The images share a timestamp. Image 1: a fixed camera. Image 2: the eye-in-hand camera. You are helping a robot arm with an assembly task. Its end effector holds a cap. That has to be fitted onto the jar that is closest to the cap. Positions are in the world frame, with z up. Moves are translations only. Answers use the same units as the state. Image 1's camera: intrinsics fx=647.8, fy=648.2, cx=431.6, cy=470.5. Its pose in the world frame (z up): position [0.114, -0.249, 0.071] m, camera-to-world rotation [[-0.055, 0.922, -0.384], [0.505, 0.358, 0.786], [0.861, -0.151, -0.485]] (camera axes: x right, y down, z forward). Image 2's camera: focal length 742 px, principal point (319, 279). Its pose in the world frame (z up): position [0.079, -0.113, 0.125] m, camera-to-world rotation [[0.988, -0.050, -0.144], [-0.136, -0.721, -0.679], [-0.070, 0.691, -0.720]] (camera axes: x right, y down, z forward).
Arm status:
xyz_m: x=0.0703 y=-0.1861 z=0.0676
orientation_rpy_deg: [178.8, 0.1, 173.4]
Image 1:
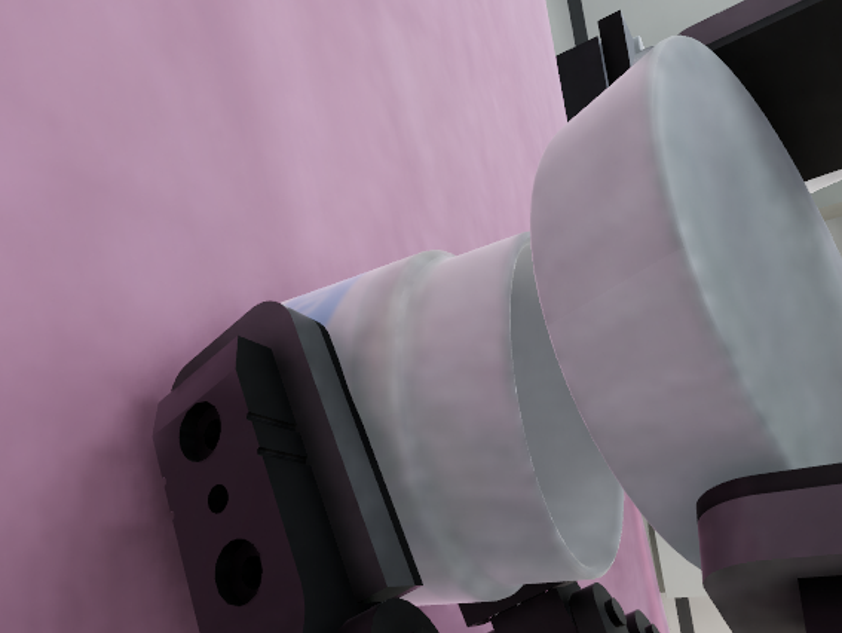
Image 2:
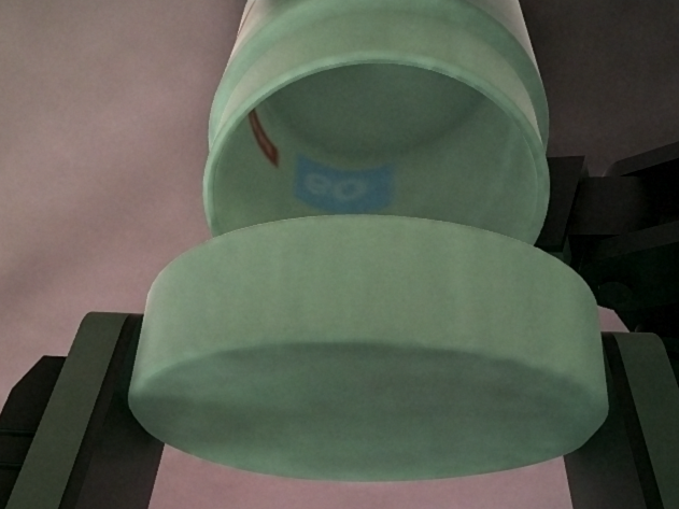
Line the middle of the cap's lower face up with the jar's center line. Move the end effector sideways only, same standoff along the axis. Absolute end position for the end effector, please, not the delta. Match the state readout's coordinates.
x=0.0714 y=-0.1797 z=0.0676
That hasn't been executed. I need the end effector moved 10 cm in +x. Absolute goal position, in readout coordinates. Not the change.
x=0.1703 y=-0.1861 z=0.0676
